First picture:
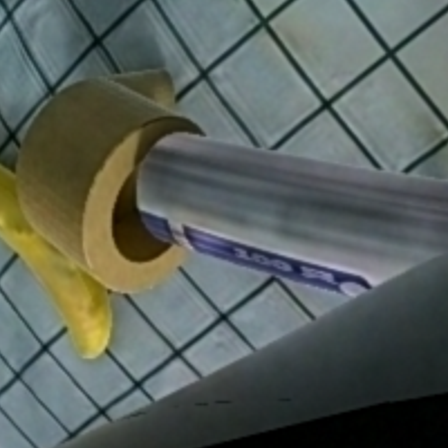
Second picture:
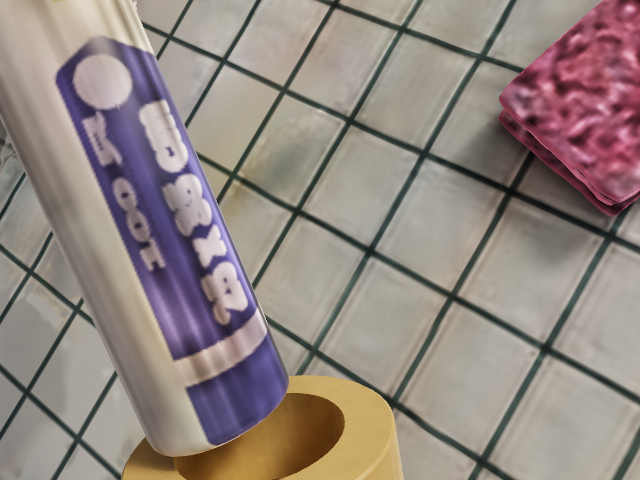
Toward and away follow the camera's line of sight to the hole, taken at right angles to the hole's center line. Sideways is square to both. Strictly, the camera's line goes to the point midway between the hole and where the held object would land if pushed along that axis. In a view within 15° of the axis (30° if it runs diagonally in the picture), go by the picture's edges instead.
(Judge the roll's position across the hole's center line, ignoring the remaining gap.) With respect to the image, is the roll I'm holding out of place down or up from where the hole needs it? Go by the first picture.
up
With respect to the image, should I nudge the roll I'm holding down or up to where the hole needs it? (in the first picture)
down
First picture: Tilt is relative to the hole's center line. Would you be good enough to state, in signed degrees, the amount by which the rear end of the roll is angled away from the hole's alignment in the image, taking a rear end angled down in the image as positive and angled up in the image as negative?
-10°
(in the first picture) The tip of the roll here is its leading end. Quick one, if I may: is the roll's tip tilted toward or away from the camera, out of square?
Away
